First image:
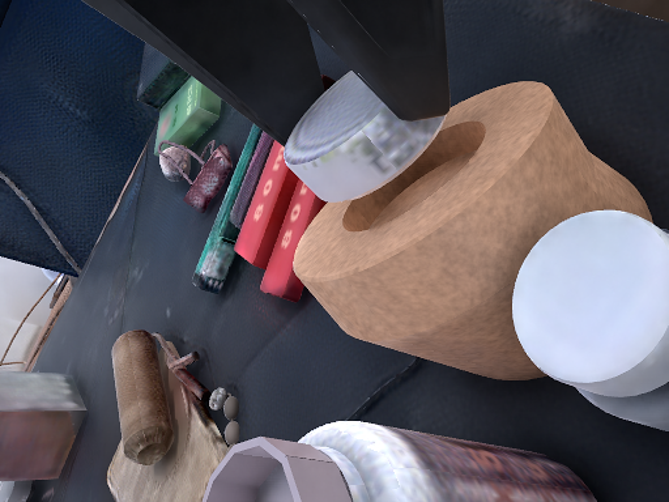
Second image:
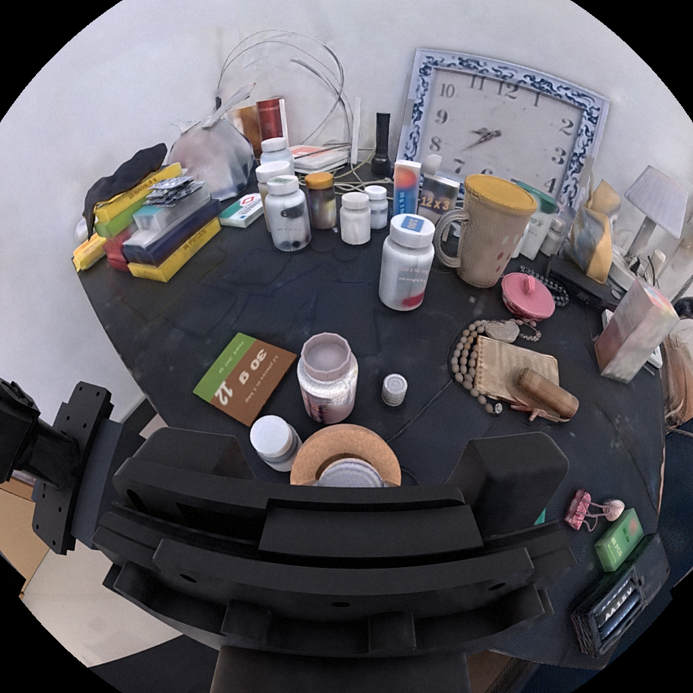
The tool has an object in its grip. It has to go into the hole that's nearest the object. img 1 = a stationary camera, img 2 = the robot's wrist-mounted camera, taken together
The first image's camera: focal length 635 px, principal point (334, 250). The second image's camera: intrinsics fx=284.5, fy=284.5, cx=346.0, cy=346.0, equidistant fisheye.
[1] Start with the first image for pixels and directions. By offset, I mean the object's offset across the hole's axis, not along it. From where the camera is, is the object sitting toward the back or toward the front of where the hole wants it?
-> back
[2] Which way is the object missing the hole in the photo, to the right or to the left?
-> It's missing it to the left.
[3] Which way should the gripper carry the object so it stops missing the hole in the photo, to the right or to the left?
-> It should carry it to the right.
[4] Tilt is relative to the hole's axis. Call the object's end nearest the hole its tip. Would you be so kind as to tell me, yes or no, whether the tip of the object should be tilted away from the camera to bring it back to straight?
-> No
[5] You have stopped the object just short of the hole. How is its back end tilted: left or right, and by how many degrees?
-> Left, 3°
